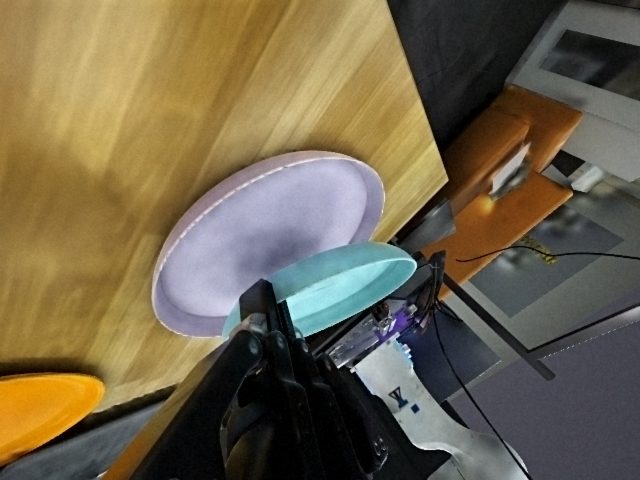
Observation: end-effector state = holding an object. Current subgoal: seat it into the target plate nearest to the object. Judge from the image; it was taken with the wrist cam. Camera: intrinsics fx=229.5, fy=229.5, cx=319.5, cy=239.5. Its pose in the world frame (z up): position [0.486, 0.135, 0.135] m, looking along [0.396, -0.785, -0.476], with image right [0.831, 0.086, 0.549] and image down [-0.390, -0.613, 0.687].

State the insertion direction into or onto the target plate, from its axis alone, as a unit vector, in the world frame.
[0.00, 0.00, -1.00]
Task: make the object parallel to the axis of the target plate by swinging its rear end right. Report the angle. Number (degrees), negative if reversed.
12
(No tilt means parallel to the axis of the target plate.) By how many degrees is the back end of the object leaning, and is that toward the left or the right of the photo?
12°, toward the left.
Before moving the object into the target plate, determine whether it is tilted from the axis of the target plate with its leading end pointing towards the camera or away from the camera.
towards
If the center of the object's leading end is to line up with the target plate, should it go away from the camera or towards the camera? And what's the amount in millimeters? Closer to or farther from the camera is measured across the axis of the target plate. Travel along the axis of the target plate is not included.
Hard to tell from this view: probably between 7.0 mm towards and 3.0 mm away. A closer look or another angle would help.
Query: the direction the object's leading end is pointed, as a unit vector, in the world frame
[0.18, 0.10, -0.98]
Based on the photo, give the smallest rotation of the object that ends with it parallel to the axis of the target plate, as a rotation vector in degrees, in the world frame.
[-6, 10, 0]
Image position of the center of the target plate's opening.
[294, 265]
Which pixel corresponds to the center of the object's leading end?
[317, 290]
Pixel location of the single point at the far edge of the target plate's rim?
[315, 295]
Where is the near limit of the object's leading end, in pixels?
[297, 259]
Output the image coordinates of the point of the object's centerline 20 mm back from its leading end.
[325, 309]
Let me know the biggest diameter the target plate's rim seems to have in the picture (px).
258 px
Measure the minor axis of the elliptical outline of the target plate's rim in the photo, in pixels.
130 px
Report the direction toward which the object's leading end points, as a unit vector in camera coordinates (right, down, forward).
[-0.38, -0.80, 0.46]
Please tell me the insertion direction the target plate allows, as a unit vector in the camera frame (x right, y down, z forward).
[-0.55, -0.69, 0.48]
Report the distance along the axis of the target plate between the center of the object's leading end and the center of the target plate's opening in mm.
36.0 mm
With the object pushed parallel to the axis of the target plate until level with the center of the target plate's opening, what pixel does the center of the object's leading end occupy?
[299, 263]
